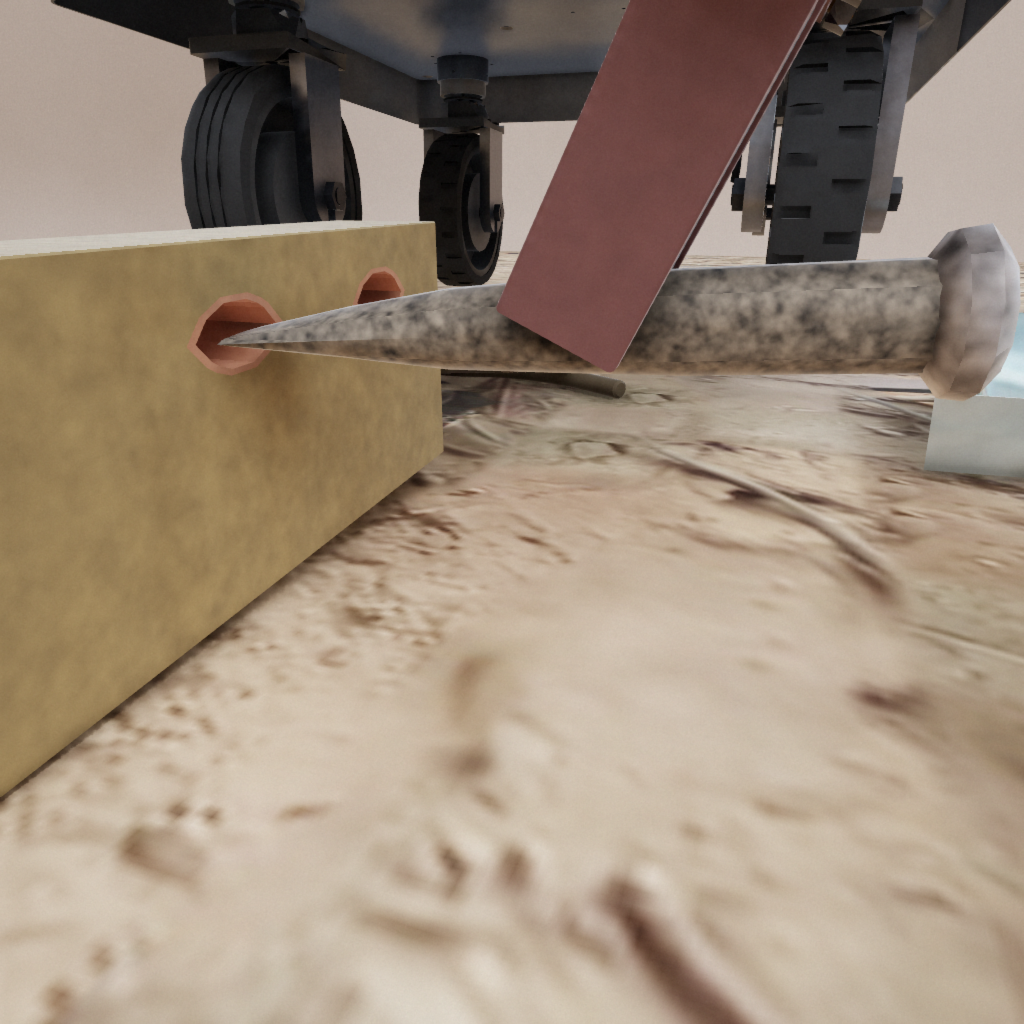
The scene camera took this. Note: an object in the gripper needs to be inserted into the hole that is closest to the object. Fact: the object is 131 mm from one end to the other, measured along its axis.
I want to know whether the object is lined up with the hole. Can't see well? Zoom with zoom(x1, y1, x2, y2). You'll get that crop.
zoom(140, 20, 600, 480)
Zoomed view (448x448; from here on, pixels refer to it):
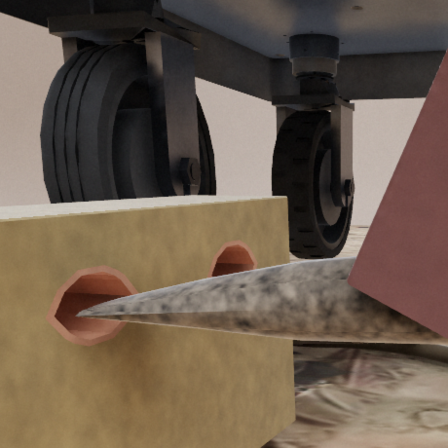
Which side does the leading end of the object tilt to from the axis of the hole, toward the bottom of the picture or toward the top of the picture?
Down
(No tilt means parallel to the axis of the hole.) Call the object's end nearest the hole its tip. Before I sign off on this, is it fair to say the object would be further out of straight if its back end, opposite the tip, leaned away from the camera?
Yes
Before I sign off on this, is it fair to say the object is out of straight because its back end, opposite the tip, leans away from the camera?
Yes
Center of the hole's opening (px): [96, 305]
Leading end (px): [109, 305]
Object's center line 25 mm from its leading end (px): [222, 302]
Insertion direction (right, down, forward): [-0.95, -0.12, 0.28]
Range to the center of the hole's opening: 16.5 cm
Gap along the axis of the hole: 3.1 mm
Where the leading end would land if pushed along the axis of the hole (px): [96, 305]
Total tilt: 5°
